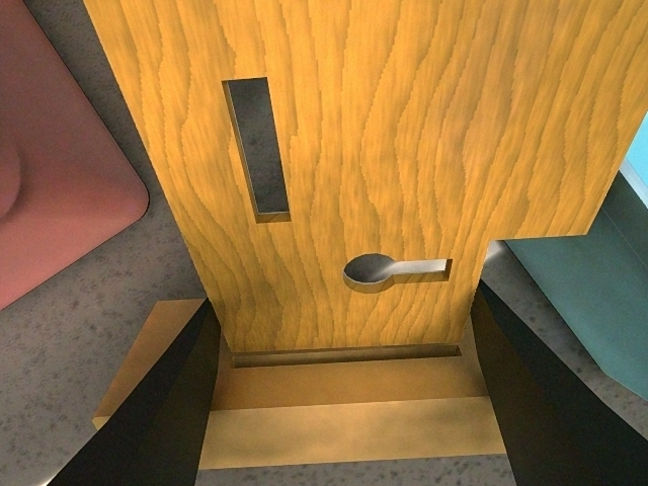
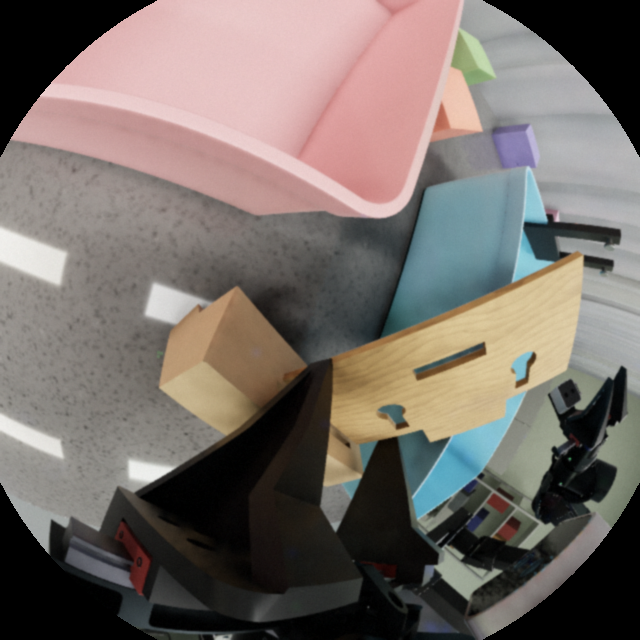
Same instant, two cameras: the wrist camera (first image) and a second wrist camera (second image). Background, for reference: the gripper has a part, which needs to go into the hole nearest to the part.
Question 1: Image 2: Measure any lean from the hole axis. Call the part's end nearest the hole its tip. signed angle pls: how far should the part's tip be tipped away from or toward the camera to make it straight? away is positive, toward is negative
-7°

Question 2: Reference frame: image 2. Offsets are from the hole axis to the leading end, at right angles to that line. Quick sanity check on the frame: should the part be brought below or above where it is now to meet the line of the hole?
Below

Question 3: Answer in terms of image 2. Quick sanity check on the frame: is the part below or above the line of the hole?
Above

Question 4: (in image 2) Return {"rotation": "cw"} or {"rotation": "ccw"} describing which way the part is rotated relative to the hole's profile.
{"rotation": "cw"}

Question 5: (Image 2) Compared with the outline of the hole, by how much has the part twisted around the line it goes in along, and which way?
Clockwise, 2°.

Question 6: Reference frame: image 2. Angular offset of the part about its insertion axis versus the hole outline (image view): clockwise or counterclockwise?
clockwise

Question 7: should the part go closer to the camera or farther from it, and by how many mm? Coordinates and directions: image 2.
closer to the camera, 1 mm

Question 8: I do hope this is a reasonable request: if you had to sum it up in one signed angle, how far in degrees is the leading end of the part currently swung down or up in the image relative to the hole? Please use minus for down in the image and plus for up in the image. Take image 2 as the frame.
+7°

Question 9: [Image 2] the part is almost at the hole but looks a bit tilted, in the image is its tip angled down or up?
its tip is angled up.

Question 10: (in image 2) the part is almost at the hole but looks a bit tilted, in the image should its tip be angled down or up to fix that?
its tip should be angled down.
